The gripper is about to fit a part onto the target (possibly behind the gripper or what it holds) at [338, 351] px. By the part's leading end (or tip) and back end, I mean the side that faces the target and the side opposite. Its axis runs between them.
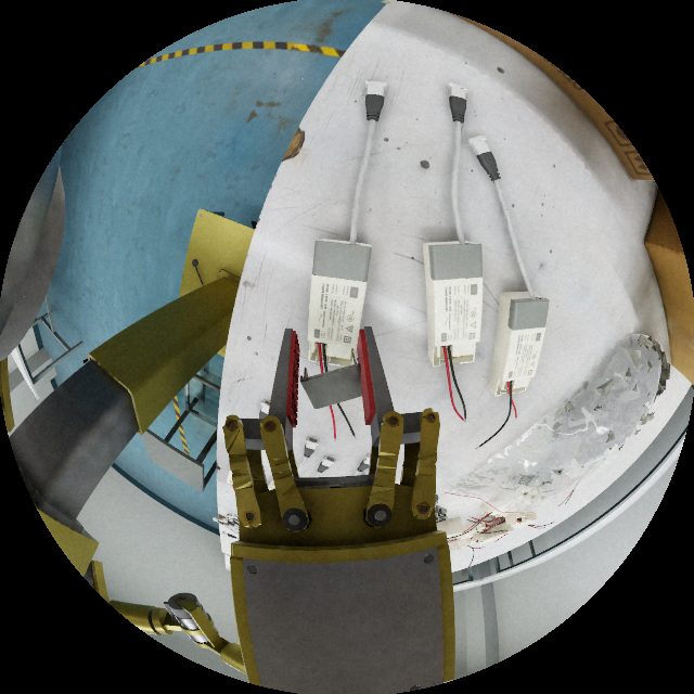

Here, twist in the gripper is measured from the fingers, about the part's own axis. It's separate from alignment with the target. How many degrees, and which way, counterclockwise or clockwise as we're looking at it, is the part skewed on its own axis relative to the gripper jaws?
18 degrees counterclockwise
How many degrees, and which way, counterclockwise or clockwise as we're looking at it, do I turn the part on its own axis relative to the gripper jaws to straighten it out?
18 degrees clockwise
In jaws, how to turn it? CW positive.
+18°
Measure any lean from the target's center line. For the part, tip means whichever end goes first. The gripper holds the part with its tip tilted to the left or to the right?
The tip is tilted to the left.
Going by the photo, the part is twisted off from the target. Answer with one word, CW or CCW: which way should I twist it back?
CW
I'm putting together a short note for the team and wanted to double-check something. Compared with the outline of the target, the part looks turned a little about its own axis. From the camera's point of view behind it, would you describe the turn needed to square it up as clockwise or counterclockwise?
Clockwise
